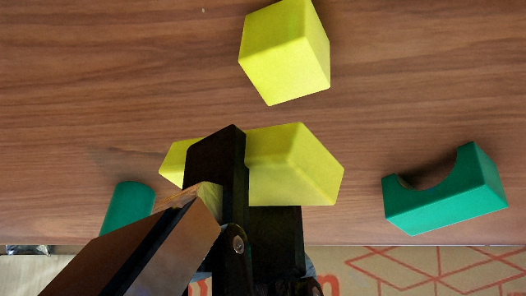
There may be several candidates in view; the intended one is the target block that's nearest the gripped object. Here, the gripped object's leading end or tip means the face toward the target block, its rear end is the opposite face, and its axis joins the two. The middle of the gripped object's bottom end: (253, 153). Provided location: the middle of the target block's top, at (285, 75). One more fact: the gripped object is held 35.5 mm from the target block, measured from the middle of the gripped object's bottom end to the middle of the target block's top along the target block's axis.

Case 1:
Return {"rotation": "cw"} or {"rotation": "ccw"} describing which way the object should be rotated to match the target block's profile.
{"rotation": "cw"}

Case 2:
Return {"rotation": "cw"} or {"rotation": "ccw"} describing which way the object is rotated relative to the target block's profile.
{"rotation": "ccw"}

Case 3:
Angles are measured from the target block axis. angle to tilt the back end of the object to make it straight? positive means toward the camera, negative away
+9°

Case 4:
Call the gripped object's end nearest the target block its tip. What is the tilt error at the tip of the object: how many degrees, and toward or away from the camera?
9° toward the camera

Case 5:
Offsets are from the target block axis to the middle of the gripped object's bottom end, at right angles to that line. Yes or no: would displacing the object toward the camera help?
Yes

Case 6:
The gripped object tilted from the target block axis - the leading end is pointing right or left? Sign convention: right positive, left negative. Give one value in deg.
11

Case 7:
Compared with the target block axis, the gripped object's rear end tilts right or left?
Left
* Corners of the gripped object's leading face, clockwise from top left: (172, 140), (301, 119), (346, 168), (220, 177)
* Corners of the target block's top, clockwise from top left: (235, 60), (305, 37), (332, 90), (267, 108)
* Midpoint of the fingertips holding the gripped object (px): (246, 164)
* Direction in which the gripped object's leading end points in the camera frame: [0.28, -0.84, 0.46]
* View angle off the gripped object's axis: 64°
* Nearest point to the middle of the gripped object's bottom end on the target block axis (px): (279, 145)
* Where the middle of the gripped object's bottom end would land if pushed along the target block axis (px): (261, 84)
